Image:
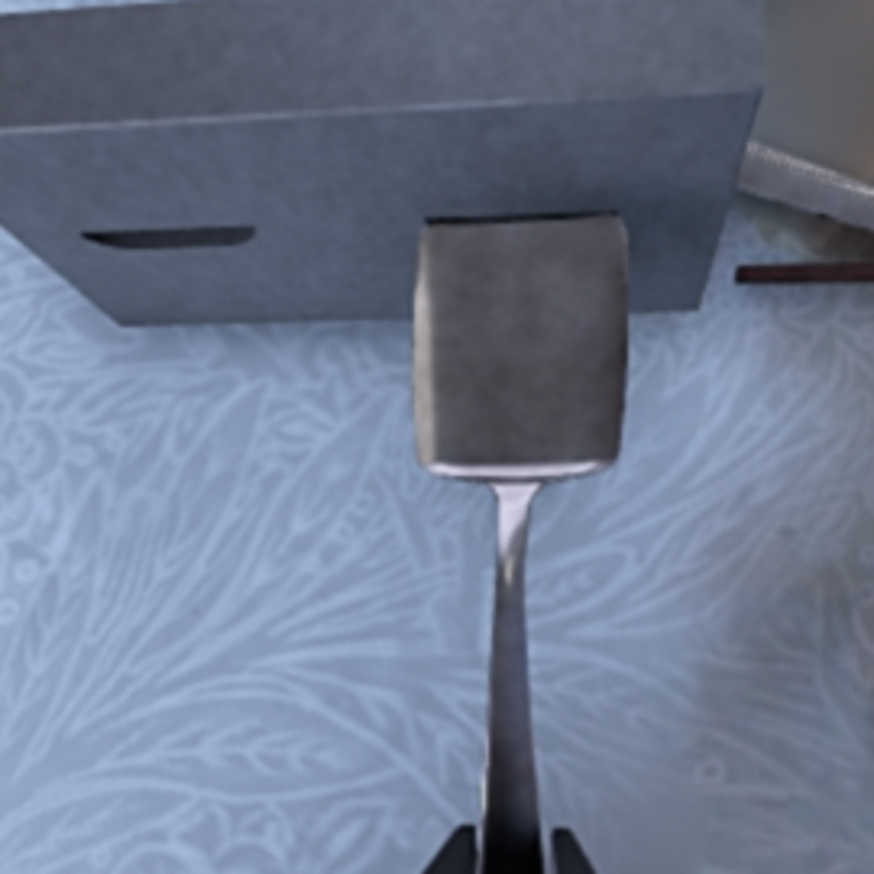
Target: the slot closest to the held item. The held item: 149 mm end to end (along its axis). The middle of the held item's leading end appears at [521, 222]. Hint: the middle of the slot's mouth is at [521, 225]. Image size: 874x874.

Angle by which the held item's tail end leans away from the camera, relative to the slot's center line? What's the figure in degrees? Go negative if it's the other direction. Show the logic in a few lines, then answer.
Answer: If it were straight, the held item would be seen about 50° from end-on
It's seen about 49° from end-on
Its tail end leans 50 - 49 = 1° toward the camera, so its leading end points away from the camera
Answer: -1
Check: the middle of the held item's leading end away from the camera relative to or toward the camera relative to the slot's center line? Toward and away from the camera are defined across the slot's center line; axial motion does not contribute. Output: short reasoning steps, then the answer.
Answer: Leading end at [521, 222], slot at [521, 225]
Gap along the axis ≈ 13.0 mm
Pushed straight in, it lands at [523, 157]
Its miss has a component of 67.1 px toward the camera
Scale that way ≈ 4.11 px/mm
Offset = 67.1 / 4.11 = 16.3 mm
Answer: Toward
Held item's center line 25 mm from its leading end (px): [519, 348]
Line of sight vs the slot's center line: 50°
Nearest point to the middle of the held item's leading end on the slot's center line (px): [519, 282]
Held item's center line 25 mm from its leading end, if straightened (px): [517, 349]
